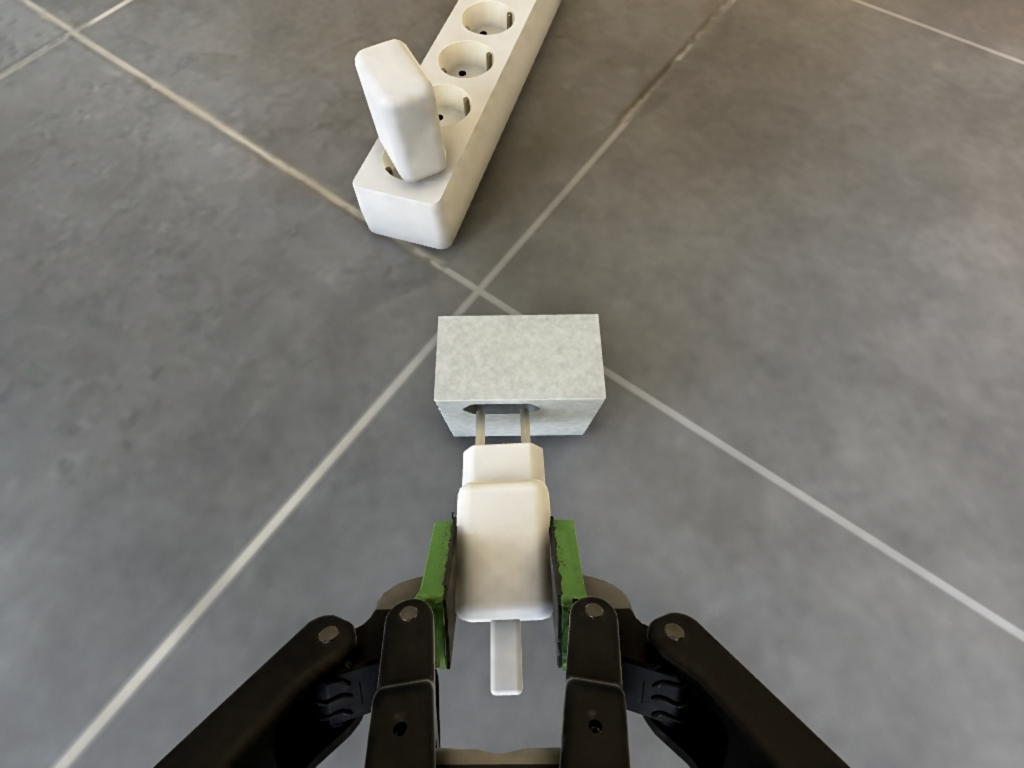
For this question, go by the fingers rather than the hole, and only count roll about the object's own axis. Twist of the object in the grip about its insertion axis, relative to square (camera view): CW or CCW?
CCW
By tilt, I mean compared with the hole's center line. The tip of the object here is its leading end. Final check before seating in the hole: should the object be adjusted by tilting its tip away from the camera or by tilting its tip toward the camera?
It should be adjusted by tilting its tip 11.6° toward the camera.
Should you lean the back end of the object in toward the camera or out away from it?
away
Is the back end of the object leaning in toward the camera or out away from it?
toward
